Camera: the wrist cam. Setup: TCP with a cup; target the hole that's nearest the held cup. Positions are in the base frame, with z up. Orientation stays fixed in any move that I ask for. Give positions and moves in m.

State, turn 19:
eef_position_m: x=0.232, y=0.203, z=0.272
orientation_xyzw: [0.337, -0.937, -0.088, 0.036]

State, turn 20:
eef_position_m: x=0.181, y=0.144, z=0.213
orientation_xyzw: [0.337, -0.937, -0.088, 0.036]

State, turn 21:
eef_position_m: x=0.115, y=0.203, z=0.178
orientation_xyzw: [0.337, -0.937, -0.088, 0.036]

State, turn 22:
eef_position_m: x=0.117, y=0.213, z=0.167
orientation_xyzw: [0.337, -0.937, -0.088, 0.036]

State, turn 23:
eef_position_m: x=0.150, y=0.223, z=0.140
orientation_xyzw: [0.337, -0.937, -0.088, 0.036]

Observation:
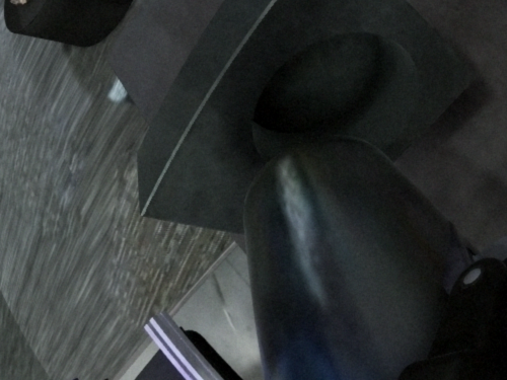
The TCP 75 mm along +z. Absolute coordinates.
x=0.150, y=0.223, z=0.215
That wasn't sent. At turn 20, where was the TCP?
x=0.181, y=0.144, z=0.213
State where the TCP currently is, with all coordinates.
x=0.150, y=0.223, z=0.140
